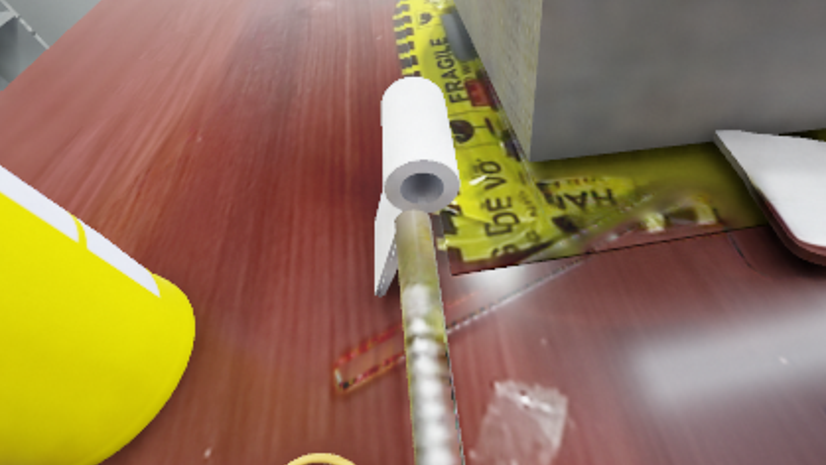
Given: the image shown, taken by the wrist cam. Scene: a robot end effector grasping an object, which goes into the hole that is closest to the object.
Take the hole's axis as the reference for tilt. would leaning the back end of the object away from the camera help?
no
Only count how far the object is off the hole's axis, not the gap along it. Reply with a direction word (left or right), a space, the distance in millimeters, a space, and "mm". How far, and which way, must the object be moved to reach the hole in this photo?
right 3 mm
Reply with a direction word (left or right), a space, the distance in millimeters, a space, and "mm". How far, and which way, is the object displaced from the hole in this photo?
left 3 mm
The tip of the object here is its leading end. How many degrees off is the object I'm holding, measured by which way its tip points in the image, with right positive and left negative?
-1.9°
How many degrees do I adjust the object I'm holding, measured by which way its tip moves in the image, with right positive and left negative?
1.9°
